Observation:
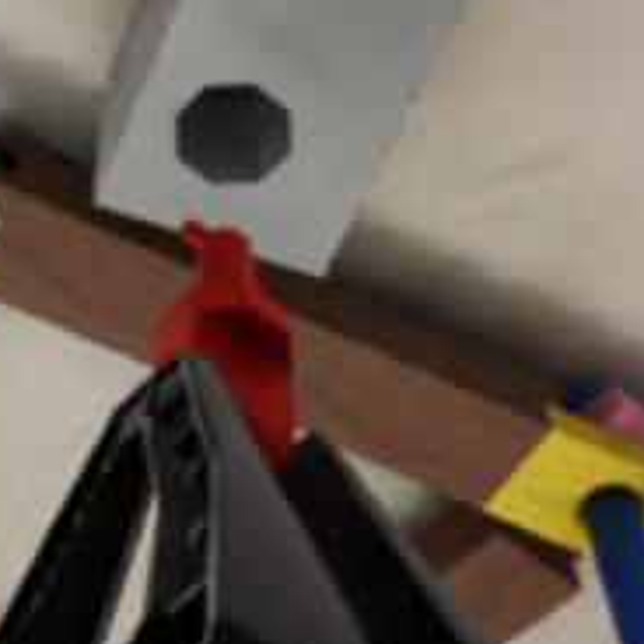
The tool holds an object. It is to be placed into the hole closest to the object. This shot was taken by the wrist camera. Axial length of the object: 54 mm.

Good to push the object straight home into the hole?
No. Shift the object 2 mm right and 2 mm closer to the camera. Then push it straight in.

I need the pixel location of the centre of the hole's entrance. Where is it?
(232, 135)

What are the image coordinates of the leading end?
(224, 244)

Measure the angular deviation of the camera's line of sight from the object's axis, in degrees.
36

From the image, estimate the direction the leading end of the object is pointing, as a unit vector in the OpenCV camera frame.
[0.07, -0.46, 0.88]

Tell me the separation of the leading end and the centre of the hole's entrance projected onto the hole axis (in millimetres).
28

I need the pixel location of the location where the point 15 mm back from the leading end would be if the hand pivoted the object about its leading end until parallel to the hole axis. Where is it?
(225, 307)

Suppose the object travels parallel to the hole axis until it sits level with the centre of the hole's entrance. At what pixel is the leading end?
(223, 143)
